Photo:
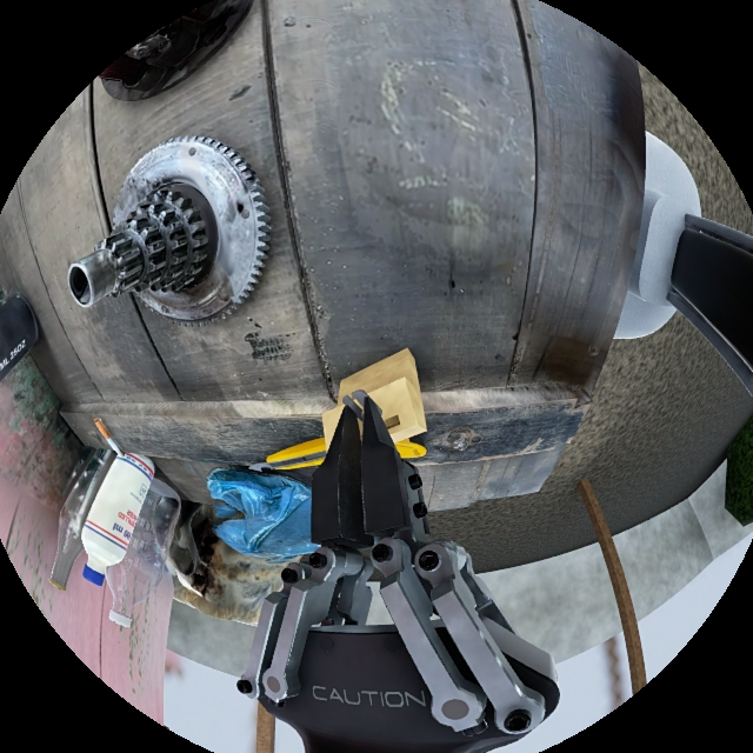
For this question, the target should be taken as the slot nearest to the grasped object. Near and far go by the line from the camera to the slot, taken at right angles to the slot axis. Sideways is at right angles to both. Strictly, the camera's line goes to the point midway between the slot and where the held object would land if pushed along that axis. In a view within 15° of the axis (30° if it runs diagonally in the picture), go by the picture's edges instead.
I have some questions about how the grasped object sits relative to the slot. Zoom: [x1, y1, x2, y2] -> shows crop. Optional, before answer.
[320, 340, 440, 460]
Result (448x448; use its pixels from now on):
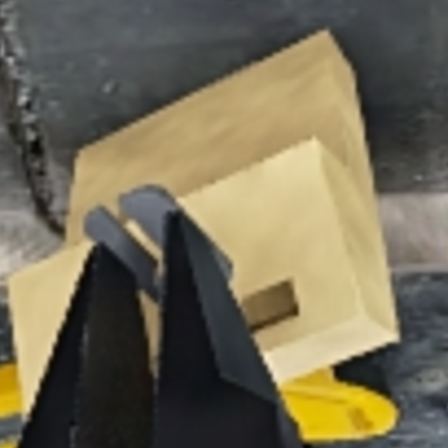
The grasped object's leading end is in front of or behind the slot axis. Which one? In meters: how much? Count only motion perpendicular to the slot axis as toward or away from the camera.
0.000 m
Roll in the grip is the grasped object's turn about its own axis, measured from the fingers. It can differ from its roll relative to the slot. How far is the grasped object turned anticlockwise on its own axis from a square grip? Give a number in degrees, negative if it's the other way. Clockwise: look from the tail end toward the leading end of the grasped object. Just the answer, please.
-0.7
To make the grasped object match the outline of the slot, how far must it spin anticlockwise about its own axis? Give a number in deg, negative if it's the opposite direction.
-0.6
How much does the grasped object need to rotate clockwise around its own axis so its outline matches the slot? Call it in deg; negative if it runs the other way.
0.6
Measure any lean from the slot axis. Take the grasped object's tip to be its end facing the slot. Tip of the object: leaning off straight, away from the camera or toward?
Toward
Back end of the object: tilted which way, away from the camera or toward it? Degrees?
Away from the camera, 12.8°
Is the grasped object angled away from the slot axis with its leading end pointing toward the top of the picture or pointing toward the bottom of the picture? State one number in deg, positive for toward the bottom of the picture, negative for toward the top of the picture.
12.5
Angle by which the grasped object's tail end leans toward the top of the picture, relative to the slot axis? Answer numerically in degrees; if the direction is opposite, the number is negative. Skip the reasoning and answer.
12.5
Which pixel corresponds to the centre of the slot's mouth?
(245, 316)
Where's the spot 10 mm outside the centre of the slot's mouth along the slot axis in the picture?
(209, 296)
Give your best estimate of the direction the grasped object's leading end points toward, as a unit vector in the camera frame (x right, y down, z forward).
[0.51, 0.62, 0.59]
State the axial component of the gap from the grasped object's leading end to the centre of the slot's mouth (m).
0.011 m
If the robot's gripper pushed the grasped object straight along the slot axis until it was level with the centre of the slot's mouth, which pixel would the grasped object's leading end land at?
(242, 314)
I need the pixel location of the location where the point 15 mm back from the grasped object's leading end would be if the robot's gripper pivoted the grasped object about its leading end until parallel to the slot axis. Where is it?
(136, 256)
